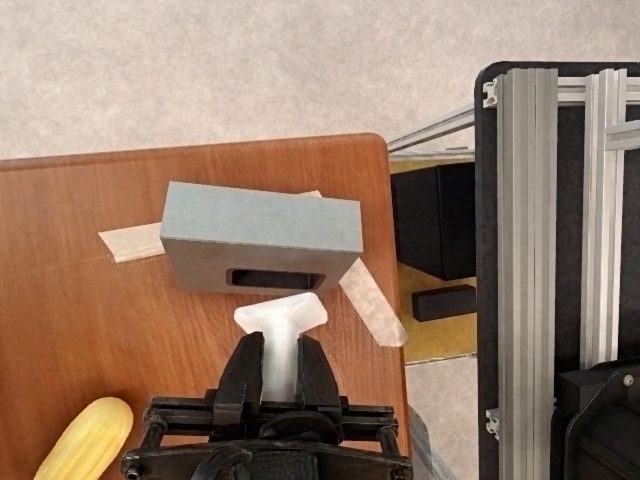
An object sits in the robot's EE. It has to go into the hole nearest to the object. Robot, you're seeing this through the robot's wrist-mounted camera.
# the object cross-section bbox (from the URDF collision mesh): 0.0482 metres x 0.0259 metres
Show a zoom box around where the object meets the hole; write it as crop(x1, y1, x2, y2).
crop(150, 210, 390, 450)
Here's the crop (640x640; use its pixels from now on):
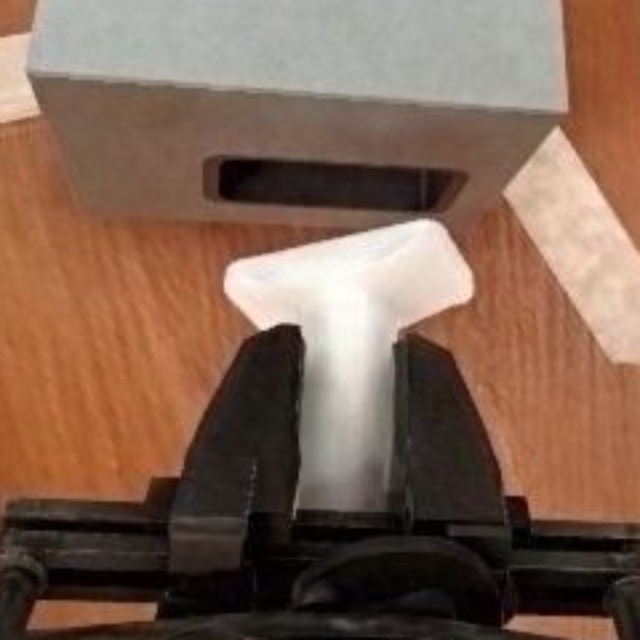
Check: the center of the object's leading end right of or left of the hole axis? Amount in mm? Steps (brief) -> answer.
Leading end at (350, 271), hole at (334, 187)
Gap along the axis ≈ 21.1 mm
Pushed straight in, it lands at (353, 176)
Its miss has a component of 18.9 px right
Scale that way ≈ 4.51 px/mm
Offset = 18.9 / 4.51 = 4.2 mm
So: right, 4.2 mm
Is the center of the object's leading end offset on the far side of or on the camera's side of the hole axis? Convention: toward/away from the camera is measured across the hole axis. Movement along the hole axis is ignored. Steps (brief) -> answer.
Leading end at (350, 271), hole at (334, 187)
Gap along the axis ≈ 21.1 mm
Pushed straight in, it lands at (353, 176)
Its miss has a component of 10.5 px towards the camera
Scale that way ≈ 1.49 px/mm
Offset = 10.5 / 1.49 = 7.0 mm
So: camera's side
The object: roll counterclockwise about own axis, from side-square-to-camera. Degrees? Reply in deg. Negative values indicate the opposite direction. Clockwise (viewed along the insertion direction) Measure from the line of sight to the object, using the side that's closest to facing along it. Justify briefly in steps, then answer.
Across its leading end, its midline runs from (247, 293) to (458, 248)
Square to the camera, that would run from (234, 267) to (464, 274)
So it's rolled about 24° counterclockwise
So: 24
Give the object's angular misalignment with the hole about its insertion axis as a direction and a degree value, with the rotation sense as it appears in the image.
anticlockwise 31 deg
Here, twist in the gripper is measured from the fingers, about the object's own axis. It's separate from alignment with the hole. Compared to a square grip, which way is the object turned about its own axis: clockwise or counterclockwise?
counterclockwise
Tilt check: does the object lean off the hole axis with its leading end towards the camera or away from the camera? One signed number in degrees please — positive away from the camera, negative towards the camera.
18
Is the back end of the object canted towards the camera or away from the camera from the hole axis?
towards
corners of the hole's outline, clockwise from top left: (219, 157), (457, 172), (431, 212), (218, 200)
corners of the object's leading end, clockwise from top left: (218, 262), (437, 213), (477, 279), (274, 321)
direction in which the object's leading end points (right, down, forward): [-0.03, -0.73, 0.68]
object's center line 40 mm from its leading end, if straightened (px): (344, 474)
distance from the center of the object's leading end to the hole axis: 8.2 mm
